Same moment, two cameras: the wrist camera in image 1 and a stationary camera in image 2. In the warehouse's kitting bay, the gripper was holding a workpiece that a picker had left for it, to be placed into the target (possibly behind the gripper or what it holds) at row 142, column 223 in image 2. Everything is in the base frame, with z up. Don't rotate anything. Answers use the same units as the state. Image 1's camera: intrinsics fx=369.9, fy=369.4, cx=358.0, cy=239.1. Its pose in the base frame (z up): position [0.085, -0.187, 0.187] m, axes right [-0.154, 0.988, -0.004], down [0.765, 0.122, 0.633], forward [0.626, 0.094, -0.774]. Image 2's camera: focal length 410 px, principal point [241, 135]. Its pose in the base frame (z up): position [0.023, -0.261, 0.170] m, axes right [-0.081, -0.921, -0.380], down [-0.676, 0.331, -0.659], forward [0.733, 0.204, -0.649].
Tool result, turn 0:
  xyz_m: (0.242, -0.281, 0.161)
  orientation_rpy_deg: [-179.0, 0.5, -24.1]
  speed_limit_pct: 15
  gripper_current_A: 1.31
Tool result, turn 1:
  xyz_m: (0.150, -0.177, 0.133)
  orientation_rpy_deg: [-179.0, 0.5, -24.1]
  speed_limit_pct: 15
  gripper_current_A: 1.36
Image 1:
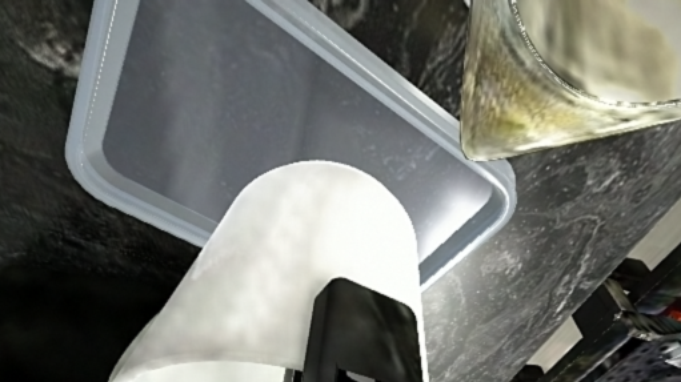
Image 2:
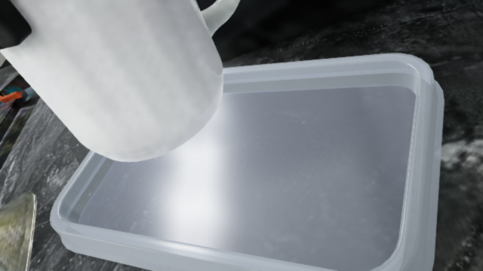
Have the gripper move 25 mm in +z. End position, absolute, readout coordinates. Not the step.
(0.150, -0.177, 0.158)
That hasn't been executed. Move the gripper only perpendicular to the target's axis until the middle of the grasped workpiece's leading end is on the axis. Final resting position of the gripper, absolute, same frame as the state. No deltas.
(0.159, -0.193, 0.133)
